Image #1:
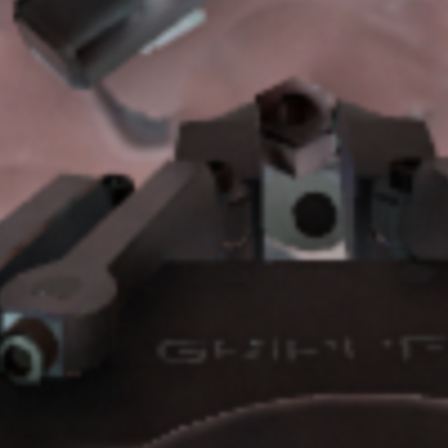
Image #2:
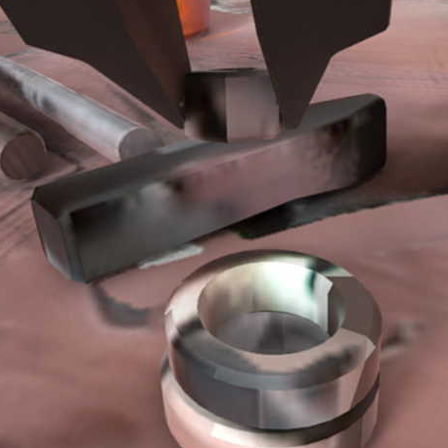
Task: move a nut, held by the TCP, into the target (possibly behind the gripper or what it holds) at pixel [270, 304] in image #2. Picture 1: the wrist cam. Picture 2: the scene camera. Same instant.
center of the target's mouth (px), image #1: [309, 188]
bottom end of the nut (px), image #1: [294, 144]
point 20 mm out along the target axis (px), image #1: [313, 152]
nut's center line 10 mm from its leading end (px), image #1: [295, 109]
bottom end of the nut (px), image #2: [235, 135]
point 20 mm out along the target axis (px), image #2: [266, 205]
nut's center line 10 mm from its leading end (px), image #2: [233, 69]
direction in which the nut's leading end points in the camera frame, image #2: [0.04, 0.98, 0.17]
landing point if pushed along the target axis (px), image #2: [244, 315]
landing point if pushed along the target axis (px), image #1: [289, 206]
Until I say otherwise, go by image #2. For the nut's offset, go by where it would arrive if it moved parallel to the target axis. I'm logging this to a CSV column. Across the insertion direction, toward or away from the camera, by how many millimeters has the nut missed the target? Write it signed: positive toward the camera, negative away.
3.1
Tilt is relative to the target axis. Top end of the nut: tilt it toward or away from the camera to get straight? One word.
toward
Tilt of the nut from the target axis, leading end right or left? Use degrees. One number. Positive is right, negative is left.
-1.2
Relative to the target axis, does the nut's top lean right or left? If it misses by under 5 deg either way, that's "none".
none
